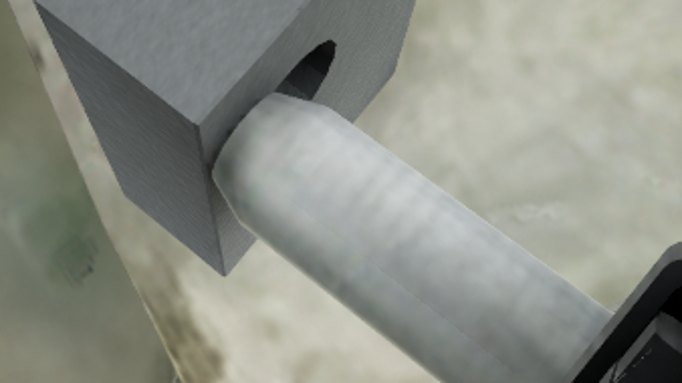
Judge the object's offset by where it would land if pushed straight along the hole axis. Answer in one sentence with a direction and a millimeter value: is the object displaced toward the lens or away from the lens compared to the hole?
It is displaced 16.0 mm toward the lens.
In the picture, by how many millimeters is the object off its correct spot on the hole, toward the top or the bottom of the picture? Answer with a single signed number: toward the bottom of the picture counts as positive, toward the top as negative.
+8.6 mm
